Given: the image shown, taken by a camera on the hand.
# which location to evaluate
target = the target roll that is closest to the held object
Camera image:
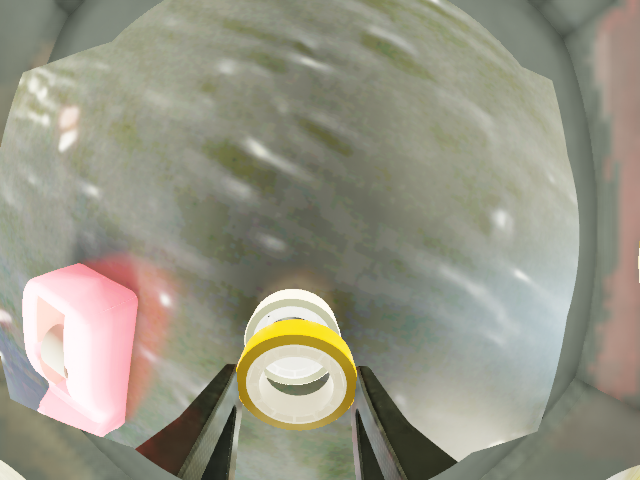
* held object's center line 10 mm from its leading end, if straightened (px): [296, 383]
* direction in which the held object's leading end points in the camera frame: [-0.04, -0.11, 0.99]
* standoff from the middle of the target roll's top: 1.7 cm
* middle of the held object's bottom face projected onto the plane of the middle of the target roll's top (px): [297, 351]
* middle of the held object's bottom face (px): [297, 369]
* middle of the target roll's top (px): [292, 344]
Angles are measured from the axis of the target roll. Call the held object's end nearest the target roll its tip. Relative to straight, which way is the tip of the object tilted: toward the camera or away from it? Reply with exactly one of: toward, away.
toward
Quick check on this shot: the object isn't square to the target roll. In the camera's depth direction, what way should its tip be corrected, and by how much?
Away from the camera, 4°
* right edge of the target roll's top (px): [341, 346]
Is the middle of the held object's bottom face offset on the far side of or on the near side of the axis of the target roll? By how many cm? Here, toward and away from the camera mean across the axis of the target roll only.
far side, 0.3 cm
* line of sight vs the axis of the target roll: 23 degrees
